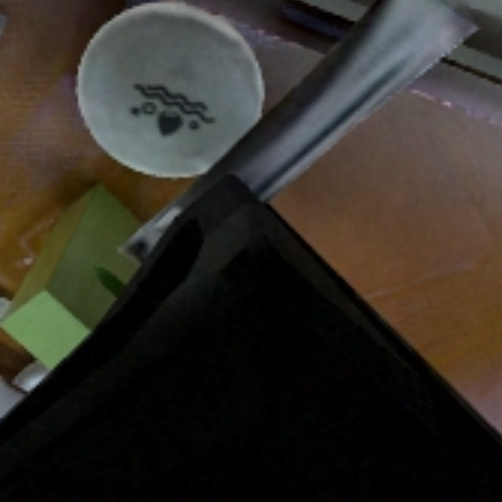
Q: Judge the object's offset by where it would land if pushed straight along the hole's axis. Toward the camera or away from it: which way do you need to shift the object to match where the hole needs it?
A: Away
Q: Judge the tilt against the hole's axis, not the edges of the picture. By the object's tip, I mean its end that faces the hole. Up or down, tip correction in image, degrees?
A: Up 6.0°
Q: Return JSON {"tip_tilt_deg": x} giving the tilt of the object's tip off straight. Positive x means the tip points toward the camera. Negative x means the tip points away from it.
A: {"tip_tilt_deg": -2.4}
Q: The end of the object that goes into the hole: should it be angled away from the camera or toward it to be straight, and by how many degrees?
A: Toward the camera, 2.4°
